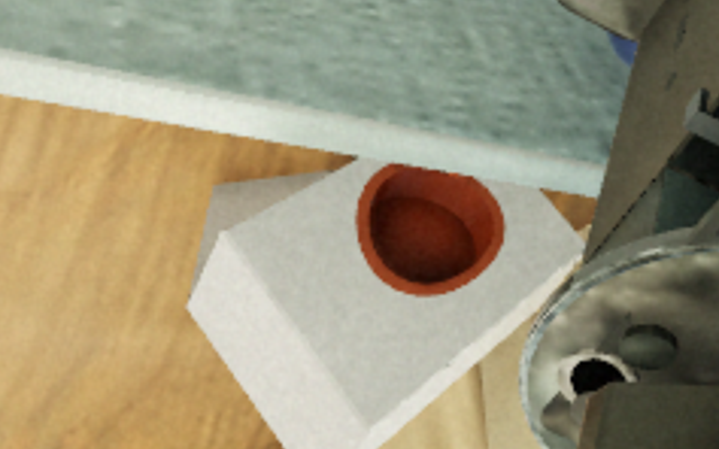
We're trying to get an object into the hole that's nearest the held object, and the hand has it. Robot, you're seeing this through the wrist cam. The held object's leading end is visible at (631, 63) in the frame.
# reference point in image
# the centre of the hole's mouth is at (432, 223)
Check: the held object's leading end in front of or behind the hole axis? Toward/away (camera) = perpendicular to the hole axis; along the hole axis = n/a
in front
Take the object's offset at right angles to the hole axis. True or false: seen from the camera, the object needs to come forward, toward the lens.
False
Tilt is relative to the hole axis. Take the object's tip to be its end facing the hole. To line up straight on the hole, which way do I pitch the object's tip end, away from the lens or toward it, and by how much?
Away from the lens, 16°
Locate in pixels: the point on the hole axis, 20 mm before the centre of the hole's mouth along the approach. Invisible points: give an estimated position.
(464, 174)
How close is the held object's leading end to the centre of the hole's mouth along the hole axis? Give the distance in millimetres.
77.5 mm
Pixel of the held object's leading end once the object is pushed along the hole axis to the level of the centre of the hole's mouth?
(473, 276)
